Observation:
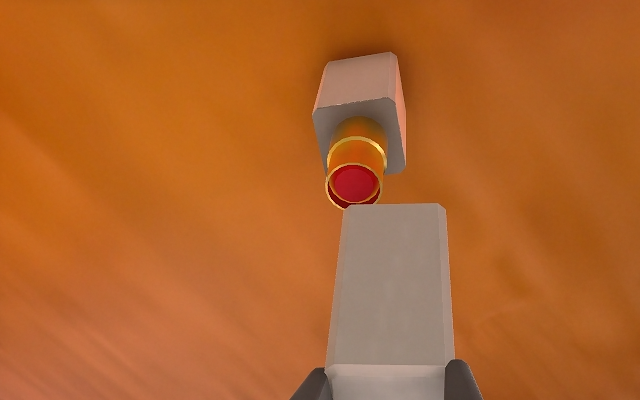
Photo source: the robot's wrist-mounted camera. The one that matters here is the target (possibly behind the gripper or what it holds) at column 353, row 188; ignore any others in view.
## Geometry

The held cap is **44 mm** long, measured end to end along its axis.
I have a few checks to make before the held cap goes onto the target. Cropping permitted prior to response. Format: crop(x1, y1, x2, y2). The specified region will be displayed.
crop(210, 50, 560, 400)
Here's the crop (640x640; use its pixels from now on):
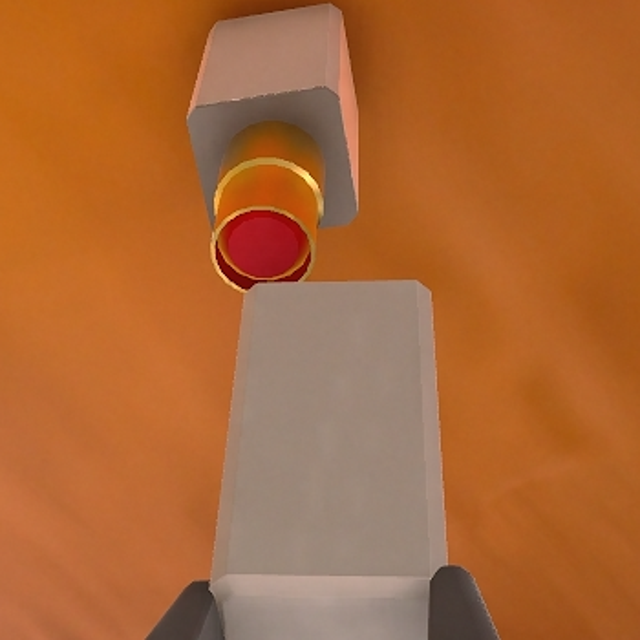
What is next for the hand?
Swing the held cap's back end 6° toward the camera, pivoting on its leading end. Move the held cap 10.1 mm left and 5.6 mm toward the camera. Then push it straight on.
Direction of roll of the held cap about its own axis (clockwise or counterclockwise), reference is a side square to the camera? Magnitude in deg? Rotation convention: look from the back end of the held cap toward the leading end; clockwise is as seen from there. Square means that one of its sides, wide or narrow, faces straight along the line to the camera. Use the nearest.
Counterclockwise, 3°
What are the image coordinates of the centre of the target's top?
(262, 252)
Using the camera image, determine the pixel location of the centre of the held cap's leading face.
(339, 352)
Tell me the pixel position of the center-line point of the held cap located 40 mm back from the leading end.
(332, 628)
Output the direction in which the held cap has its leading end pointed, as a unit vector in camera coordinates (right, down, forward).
[0.10, -0.61, 0.79]
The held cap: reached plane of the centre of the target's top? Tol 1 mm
No
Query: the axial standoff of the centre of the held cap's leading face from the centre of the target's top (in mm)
12.7 mm
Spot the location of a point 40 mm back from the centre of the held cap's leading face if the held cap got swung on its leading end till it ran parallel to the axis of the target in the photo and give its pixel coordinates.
(333, 596)
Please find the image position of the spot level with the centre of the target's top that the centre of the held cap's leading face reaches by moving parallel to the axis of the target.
(340, 295)
